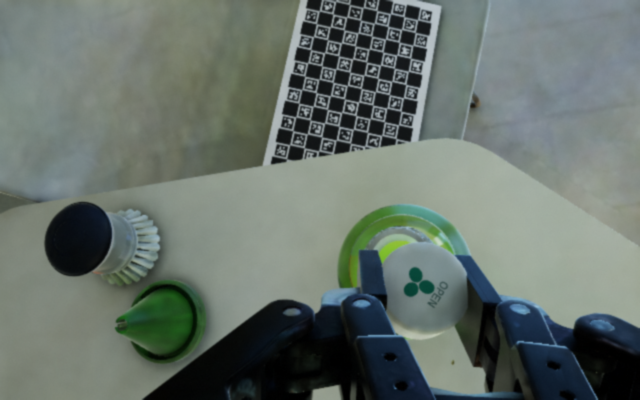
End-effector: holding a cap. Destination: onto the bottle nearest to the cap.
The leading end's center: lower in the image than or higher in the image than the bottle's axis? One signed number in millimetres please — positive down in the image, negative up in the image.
12.8

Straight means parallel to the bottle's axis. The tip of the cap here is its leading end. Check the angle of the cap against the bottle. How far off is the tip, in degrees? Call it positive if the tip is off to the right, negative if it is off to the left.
-10°

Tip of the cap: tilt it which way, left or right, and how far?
10° to the right

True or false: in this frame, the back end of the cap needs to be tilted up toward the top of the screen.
False

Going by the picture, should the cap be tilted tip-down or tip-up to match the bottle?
tip-up

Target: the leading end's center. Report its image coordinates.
[415, 295]

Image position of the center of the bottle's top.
[398, 260]

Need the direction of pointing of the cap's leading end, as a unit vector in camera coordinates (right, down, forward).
[0.02, 0.37, 0.93]

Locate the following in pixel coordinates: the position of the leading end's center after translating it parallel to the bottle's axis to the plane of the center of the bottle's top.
[415, 295]

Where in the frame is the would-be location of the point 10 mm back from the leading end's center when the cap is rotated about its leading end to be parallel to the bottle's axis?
[414, 295]
